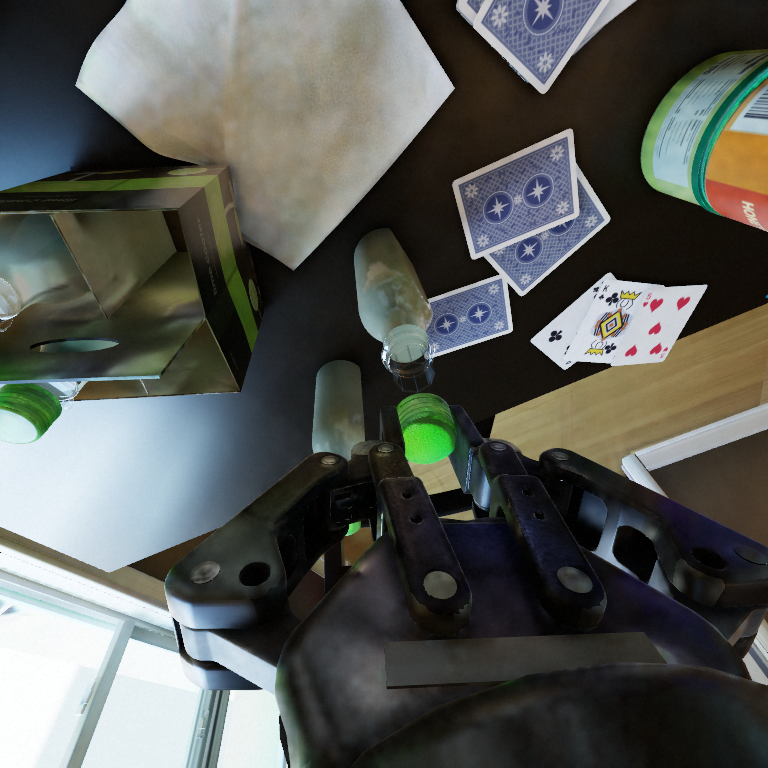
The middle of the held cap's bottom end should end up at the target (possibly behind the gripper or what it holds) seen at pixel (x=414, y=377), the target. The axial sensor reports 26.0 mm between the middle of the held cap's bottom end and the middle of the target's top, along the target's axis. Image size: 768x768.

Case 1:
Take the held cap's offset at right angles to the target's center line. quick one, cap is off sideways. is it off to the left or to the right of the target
to the left

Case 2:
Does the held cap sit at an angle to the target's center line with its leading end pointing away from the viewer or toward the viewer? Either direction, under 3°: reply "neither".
away

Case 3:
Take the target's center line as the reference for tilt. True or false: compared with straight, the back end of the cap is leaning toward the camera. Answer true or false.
true

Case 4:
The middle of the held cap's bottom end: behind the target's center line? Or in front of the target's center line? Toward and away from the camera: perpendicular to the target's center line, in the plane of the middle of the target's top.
behind

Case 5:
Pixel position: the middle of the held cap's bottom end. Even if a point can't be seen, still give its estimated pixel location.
[421, 416]

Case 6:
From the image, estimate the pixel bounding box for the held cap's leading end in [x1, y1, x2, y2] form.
[392, 392, 450, 439]

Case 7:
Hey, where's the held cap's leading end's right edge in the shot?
[449, 409]

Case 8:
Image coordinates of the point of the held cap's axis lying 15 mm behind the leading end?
[426, 438]

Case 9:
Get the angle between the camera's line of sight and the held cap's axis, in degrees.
36.8°

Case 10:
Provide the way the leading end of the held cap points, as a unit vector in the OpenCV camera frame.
[-0.06, -0.51, 0.86]

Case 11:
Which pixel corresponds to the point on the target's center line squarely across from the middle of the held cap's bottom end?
[424, 413]

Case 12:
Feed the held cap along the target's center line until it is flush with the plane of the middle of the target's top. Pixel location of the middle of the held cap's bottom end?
[412, 380]

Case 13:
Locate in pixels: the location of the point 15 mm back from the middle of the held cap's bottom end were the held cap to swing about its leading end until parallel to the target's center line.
[427, 441]
